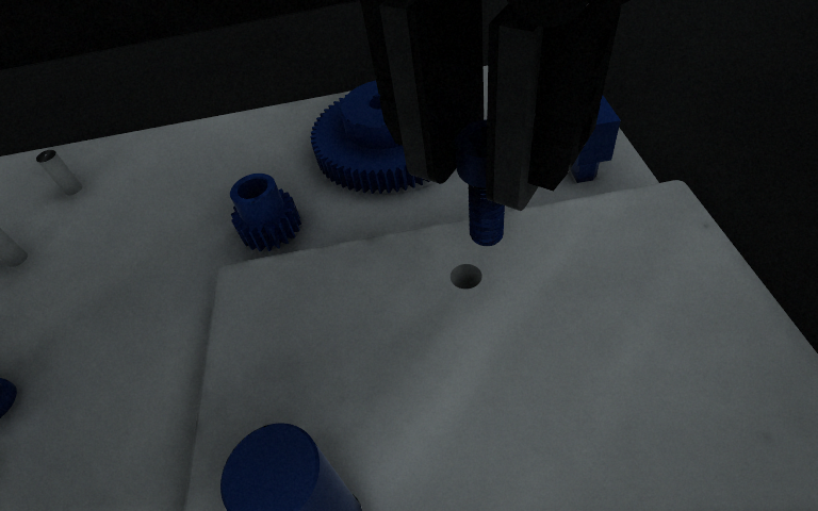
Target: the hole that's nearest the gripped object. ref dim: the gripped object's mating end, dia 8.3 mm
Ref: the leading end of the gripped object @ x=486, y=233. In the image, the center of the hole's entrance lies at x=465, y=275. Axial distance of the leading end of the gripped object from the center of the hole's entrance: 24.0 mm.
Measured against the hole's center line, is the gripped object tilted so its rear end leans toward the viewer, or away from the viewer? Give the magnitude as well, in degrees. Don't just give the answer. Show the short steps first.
Bottom at x=486, y=233
20 mm back along its center line: x=485, y=170
If it were straight, that would be at x=485, y=170
The difference has a component of 0.2 px toward the viewer
At about 3.05 px/mm, that's 0.2 / 3.05 = 0.1 mm
Its rear end leans asin(0.1 / 20) = 0° that way
Final answer: 0°
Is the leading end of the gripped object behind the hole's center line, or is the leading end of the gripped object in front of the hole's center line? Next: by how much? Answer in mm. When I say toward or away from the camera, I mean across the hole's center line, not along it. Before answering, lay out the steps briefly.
Bottom at x=486, y=233, hole at x=465, y=275
Gap along the axis ≈ 24.0 mm
Pushed straight in, it lands at x=486, y=291
Its miss has a component of 16.4 px toward the viewer
Scale that way ≈ 2.8 px/mm
Offset = 16.4 / 2.8 = 5.9 mm
Final answer: in front, 5.9 mm
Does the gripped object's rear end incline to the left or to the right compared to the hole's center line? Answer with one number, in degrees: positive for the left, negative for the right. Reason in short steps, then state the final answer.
Bottom at x=486, y=233
20 mm back along its center line: x=485, y=170
If it were straight, that would be at x=485, y=170
The difference has a component of 0.5 px to the left
At about 4.71 px/mm, that's 0.5 / 4.71 = 0.1 mm
Its rear end leans asin(0.1 / 20) = 0° that way
Final answer: 0
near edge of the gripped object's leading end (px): x=487, y=246
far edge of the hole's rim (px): x=465, y=263
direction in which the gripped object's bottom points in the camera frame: [0.12, 0.64, 0.75]
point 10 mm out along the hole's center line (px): x=464, y=253
